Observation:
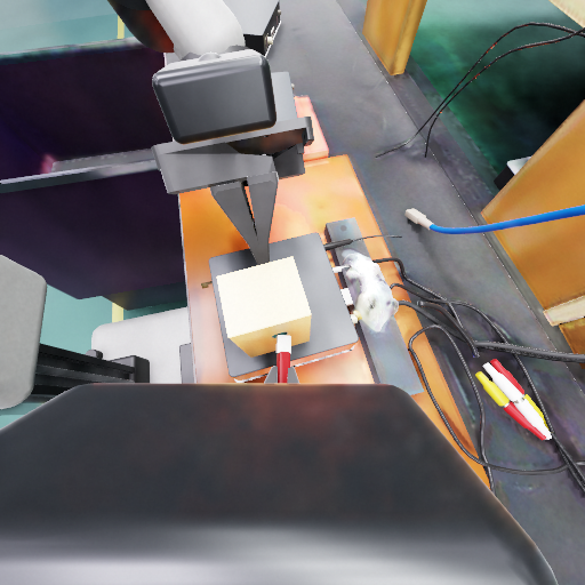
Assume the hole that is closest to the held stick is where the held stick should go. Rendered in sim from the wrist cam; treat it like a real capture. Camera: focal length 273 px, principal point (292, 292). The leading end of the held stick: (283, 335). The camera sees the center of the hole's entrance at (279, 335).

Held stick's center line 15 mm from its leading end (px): (283, 361)
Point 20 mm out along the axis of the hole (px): (288, 366)
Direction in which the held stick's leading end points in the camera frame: [0.00, -0.92, 0.39]
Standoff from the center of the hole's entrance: 3.2 mm
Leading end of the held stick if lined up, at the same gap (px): (281, 339)
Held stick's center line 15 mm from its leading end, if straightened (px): (290, 360)
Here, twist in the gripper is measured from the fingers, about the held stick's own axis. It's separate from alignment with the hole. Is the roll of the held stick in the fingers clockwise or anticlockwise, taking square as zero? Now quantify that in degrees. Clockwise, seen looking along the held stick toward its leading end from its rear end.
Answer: Hard to tell from this view: somewhere between 36° clockwise and 3° anticlockwise. I'd look again from closer, or from another side.
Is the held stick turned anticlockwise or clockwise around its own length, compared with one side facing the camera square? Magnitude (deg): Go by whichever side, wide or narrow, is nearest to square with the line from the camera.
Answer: Unclear from this view: somewhere between 24° clockwise and 16° anticlockwise. A closer look or another angle would help.
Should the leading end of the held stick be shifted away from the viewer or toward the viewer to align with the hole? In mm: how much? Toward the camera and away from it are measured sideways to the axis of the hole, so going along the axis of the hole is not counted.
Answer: Can't tell exactly from this view: probably between 2.0 mm toward and 10.0 mm away. I'd look again from closer, or from another side.
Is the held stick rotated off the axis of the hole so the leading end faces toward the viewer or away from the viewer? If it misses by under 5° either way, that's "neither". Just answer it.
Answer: neither
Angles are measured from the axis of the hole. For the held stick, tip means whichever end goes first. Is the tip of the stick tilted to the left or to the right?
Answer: The tip is tilted to the right.
